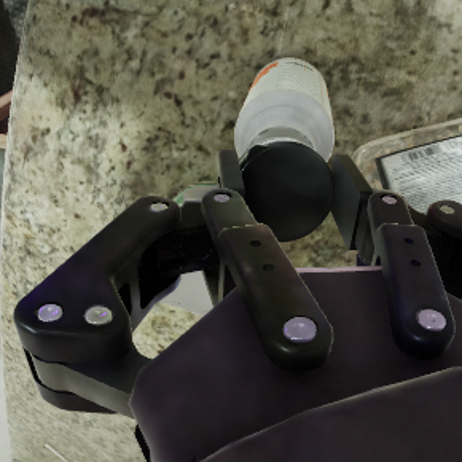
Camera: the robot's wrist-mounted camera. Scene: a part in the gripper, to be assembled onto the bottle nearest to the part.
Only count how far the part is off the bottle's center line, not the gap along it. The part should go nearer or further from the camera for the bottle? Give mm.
Nearer, 3 mm.

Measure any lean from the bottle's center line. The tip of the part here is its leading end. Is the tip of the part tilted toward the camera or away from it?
away

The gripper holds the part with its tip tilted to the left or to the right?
The tip is tilted to the left.

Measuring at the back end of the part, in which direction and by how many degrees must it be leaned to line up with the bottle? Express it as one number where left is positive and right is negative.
+10°

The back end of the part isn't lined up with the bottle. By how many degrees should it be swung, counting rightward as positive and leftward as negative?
-10°
